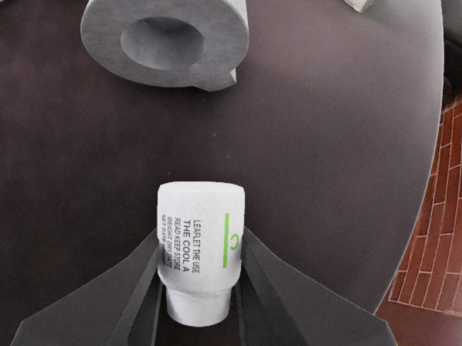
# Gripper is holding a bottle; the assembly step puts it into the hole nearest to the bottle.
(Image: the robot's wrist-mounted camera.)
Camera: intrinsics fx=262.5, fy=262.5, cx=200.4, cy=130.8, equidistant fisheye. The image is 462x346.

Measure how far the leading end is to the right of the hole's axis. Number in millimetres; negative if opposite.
19.8
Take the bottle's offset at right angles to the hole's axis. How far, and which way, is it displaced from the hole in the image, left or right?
19.8 mm right
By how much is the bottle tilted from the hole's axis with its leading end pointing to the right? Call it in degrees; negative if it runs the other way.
-2
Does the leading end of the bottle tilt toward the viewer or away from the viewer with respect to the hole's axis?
toward
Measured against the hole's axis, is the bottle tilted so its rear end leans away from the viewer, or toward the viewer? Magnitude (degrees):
14° away
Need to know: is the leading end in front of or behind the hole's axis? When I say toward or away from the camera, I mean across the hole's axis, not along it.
behind
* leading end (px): [201, 184]
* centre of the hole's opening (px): [163, 46]
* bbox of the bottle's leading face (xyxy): [159, 180, 243, 190]
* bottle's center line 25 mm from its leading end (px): [199, 246]
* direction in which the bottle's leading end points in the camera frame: [0.03, -0.99, 0.10]
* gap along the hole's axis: 59.8 mm
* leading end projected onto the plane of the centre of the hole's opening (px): [205, 54]
